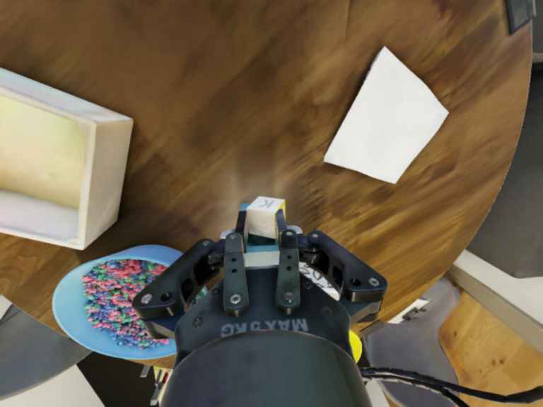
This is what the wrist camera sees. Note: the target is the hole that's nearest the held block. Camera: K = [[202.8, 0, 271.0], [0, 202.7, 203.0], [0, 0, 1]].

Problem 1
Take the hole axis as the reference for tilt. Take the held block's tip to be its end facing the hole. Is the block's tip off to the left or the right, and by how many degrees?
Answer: The right, 5°
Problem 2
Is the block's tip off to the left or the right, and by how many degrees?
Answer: The right, 5°
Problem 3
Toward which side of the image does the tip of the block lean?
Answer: Right
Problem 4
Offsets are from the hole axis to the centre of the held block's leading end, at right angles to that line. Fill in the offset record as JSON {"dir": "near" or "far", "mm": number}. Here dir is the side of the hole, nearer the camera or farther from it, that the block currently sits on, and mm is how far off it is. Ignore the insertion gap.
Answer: {"dir": "far", "mm": 9.2}
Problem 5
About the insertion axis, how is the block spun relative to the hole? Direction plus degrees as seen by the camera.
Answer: CW 29°
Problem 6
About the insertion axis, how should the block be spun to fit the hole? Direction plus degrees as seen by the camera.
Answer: CCW 29°
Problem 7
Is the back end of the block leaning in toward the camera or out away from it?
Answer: toward
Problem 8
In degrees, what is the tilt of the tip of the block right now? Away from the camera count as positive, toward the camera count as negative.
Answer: +4°
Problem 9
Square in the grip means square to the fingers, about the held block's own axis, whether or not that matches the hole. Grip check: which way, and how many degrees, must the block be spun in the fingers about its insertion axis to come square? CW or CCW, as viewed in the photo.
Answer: CCW 25°
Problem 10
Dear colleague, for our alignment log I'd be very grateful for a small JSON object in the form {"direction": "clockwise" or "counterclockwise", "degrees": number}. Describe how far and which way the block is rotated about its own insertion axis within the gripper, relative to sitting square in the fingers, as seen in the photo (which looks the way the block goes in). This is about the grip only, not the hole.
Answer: {"direction": "clockwise", "degrees": 25}
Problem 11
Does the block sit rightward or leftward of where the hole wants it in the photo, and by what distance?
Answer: Rightward, 5.1 mm
